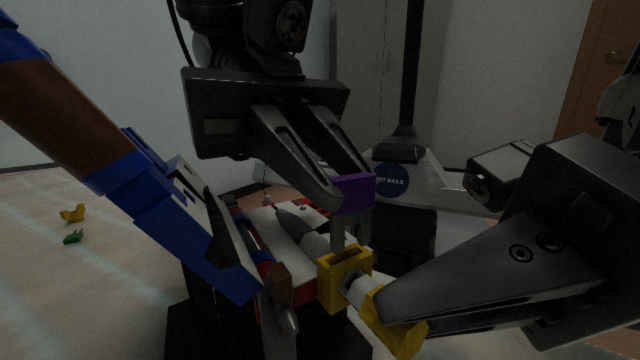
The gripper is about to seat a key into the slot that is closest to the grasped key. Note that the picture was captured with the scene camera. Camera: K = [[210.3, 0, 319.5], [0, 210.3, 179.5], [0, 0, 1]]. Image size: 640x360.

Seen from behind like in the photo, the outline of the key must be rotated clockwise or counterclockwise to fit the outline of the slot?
counterclockwise
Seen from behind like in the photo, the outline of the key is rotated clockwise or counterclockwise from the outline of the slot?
clockwise
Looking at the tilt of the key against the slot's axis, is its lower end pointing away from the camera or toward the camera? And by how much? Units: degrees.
away, 1 degree
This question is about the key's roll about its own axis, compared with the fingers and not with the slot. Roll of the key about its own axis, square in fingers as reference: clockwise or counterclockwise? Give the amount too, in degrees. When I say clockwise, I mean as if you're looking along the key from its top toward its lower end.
clockwise, 15 degrees
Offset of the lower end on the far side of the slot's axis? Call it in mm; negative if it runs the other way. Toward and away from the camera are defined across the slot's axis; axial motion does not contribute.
-6.6
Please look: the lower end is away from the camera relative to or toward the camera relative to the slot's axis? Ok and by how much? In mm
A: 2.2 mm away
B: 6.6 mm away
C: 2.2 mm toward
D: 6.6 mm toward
D
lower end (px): [350, 249]
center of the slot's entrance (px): [344, 255]
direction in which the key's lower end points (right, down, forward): [0.03, 0.96, 0.29]
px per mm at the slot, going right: 1.7
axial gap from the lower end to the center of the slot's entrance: 9.4 mm
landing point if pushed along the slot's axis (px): [350, 263]
